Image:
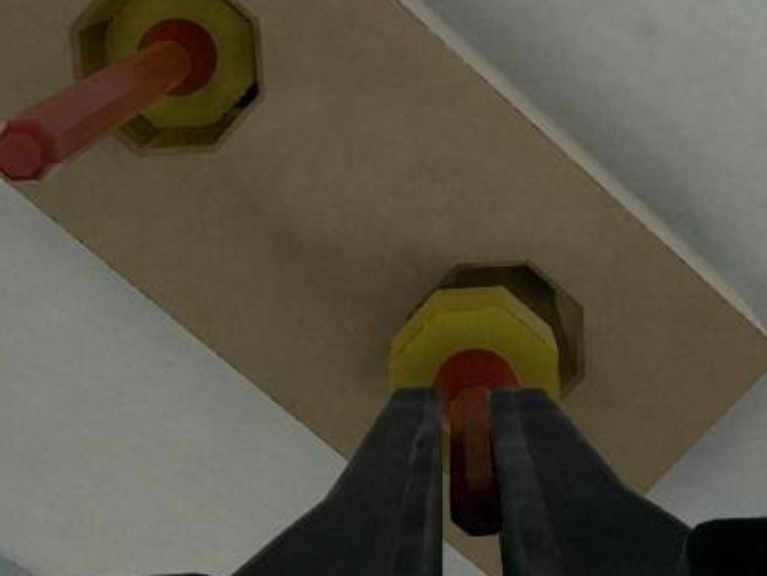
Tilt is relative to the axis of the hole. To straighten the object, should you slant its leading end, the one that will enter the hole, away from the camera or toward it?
toward

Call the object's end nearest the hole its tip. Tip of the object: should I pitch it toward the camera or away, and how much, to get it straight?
Toward, 4°

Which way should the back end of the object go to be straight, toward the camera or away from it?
Away from the camera, by 4°.

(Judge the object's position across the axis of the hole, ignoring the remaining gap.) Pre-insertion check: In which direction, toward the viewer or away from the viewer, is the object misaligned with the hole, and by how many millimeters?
Toward the viewer, 3.1 mm

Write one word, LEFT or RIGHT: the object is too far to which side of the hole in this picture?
LEFT
